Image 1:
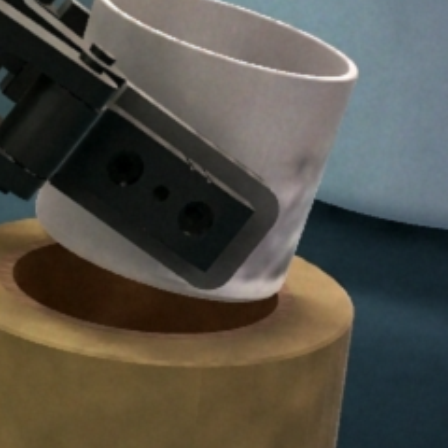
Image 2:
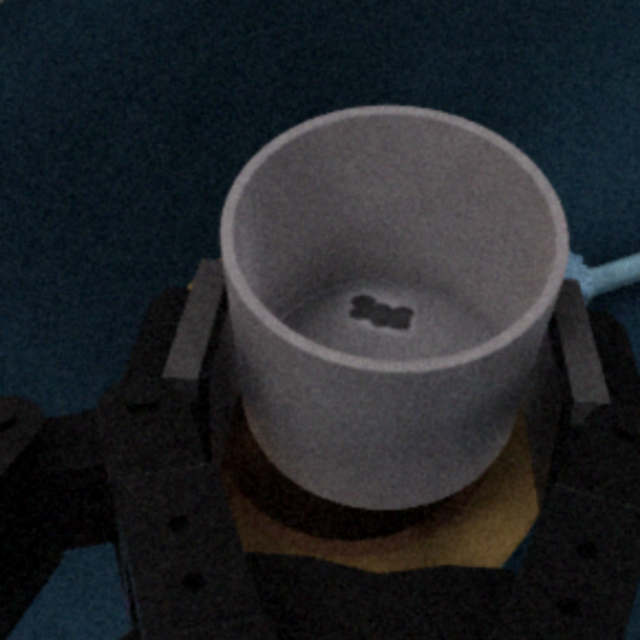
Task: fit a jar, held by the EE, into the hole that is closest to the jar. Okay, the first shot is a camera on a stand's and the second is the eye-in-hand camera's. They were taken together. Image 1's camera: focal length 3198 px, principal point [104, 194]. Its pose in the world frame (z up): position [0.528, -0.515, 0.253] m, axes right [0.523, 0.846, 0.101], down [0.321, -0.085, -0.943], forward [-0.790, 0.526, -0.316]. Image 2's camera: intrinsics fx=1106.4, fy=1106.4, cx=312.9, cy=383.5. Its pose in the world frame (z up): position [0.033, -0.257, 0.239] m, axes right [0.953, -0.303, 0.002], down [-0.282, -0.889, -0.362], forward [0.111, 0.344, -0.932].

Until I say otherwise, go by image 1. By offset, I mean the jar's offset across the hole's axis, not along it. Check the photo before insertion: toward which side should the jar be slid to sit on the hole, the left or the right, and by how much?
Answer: The left, 1 mm

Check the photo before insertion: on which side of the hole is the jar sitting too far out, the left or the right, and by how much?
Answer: The right, 1 mm
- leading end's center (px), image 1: [156, 253]
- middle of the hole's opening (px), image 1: [145, 284]
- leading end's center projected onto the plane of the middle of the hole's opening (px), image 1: [151, 294]

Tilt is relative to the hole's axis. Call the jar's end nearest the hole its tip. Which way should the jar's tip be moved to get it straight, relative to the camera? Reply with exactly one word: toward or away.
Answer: away

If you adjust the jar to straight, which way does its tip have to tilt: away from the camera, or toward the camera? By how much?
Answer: Away from the camera, 4 degrees
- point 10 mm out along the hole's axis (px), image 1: [151, 234]

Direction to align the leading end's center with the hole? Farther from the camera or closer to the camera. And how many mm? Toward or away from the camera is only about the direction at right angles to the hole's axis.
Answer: 5 mm farther
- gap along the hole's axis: 8 mm
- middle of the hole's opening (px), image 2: [347, 406]
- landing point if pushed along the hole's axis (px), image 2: [376, 408]
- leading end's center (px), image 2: [379, 392]

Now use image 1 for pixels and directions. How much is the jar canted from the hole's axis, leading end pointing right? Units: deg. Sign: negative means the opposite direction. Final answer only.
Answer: -11
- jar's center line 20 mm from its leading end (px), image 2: [385, 326]
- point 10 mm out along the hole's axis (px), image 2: [349, 387]
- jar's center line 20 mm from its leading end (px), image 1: [188, 154]

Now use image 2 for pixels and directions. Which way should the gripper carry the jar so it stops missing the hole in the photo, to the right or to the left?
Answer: It should carry it to the left.

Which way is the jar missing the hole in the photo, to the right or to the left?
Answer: It's missing it to the right.
